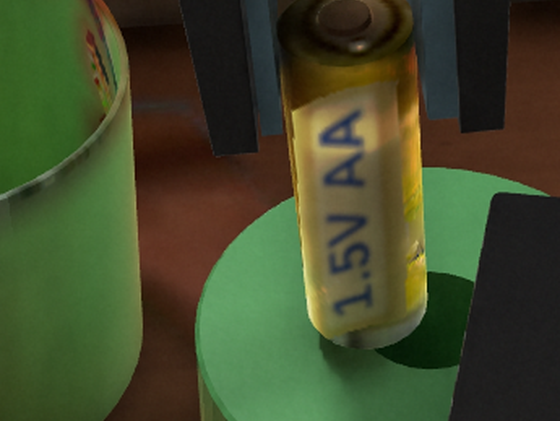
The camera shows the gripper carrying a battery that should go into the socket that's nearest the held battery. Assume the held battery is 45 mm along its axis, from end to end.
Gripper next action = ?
Swing the battery's rear end 4 degrees to the right and 4 degrees away from the viewer, pivoting on its bottom. Shift the battery 7.4 mm to the right and 2.0 mm away from the viewer. Then slide it straight in.
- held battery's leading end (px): [367, 304]
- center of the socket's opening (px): [429, 316]
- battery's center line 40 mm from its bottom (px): [346, 53]
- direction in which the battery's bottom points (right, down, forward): [0.00, 0.73, 0.68]
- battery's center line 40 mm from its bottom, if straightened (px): [371, 34]
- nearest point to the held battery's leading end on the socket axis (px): [430, 294]
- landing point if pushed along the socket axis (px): [367, 327]
